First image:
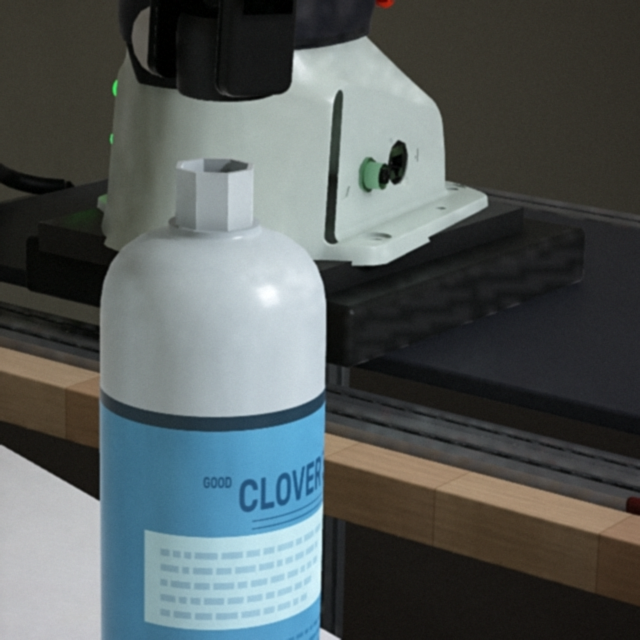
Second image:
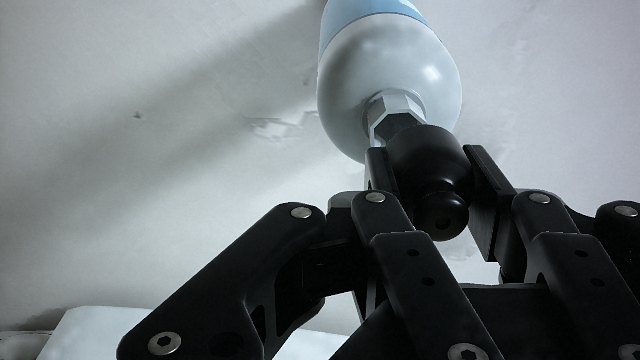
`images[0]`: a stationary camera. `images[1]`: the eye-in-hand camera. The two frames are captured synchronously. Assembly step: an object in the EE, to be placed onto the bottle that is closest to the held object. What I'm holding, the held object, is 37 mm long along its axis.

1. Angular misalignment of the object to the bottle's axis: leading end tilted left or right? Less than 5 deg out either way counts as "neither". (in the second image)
neither
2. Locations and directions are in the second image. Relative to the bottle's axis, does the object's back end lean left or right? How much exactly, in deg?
0 deg
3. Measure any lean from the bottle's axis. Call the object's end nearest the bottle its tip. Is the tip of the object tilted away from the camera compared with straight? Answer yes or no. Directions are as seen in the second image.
no
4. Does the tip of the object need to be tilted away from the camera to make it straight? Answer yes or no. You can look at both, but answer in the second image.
yes
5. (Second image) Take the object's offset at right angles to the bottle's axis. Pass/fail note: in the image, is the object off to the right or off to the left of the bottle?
Off to the right
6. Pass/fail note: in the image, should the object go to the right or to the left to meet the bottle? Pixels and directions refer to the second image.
To the left
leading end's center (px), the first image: (227, 92)
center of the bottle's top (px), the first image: (214, 165)
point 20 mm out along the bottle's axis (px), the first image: (215, 94)
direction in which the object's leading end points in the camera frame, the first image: [-0.01, 0.95, 0.30]
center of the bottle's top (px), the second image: (398, 135)
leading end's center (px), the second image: (420, 160)
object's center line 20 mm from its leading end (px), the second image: (431, 191)
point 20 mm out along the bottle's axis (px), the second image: (405, 160)
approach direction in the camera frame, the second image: [0.02, -0.48, 0.87]
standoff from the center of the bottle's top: 21.1 mm
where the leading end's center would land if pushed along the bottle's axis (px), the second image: (411, 134)
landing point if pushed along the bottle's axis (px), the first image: (226, 168)
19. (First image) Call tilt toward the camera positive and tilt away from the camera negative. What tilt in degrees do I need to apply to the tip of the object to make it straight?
+2°
